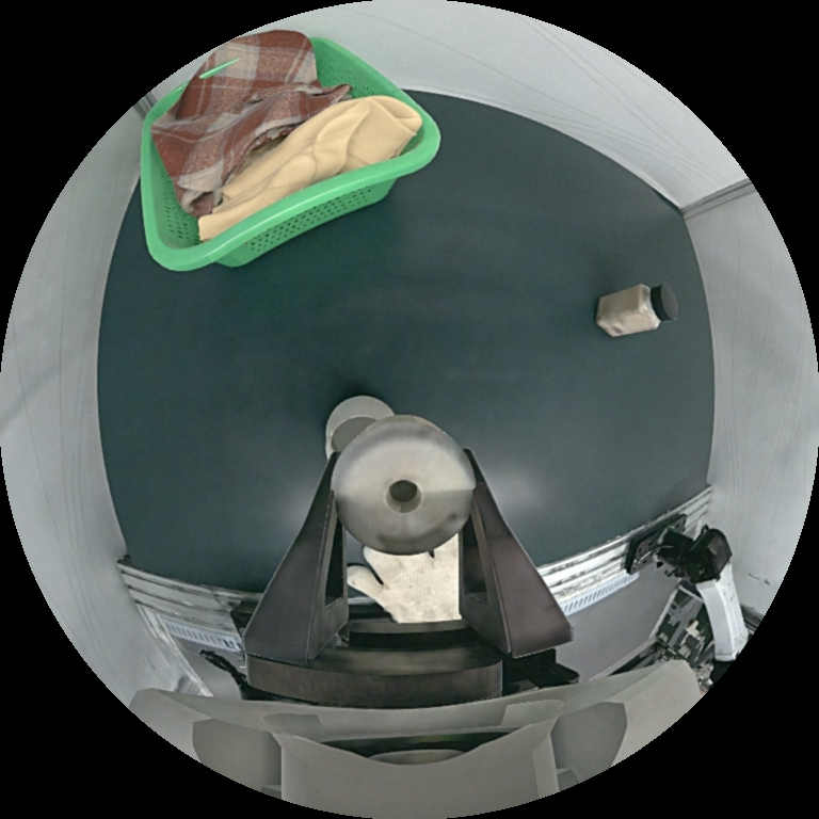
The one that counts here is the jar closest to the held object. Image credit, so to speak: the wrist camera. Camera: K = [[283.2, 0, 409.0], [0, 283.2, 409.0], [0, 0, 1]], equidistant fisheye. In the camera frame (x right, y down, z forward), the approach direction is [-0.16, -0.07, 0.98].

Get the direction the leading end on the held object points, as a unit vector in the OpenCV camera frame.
[-0.03, -0.06, 1.00]
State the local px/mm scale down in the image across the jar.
1.5
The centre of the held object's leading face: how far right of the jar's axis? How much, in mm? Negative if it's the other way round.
+18.5
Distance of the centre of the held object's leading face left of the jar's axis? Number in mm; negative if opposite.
-18.5
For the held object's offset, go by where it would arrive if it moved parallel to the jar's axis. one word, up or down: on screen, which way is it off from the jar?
up
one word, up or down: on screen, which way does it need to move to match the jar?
down
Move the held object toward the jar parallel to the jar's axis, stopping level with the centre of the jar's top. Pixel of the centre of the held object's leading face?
(391, 446)
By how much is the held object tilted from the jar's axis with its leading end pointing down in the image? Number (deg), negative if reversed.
+1
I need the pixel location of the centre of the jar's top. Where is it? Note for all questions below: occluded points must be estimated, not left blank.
(362, 451)
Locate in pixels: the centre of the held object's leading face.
(402, 468)
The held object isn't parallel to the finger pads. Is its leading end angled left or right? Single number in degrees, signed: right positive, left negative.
+1
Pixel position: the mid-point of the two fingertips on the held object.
(402, 459)
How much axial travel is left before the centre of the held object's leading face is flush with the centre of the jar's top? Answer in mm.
Can't tell exactly from nearly end-on: roughly 45 to 64 mm. A look from the side would help.
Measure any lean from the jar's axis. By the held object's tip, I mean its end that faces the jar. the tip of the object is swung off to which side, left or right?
right
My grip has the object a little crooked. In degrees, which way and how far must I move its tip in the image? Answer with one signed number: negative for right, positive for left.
7°
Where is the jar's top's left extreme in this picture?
(325, 451)
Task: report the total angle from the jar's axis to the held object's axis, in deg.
7°
